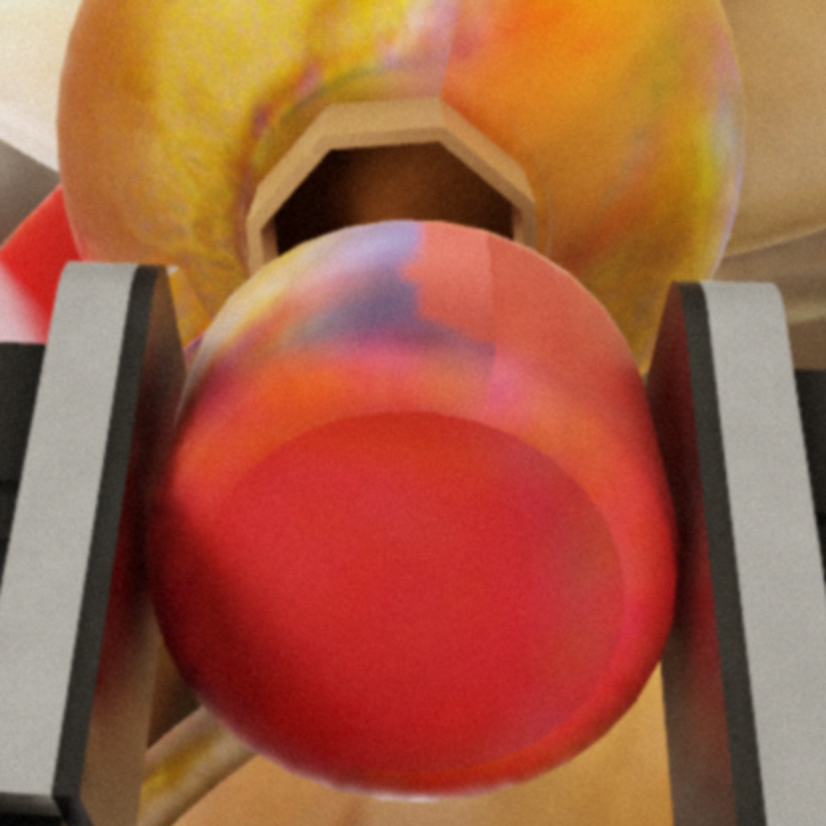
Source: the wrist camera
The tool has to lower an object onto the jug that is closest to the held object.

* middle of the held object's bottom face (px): [413, 427]
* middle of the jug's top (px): [395, 273]
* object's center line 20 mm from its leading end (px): [410, 581]
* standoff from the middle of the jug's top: 34.4 mm
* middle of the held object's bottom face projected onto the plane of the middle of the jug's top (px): [410, 296]
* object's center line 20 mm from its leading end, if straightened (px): [415, 539]
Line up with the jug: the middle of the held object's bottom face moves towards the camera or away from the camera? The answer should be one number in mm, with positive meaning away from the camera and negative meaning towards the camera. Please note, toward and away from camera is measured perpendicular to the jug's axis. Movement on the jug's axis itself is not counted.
-2.4
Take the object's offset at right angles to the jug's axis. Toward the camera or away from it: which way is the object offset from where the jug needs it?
Away
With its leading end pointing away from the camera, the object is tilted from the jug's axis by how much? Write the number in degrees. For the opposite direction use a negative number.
-9
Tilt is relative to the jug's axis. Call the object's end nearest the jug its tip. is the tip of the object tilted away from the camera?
no
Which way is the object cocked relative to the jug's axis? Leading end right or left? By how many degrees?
right, 1°
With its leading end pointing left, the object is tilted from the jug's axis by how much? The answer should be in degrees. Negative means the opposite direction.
-1
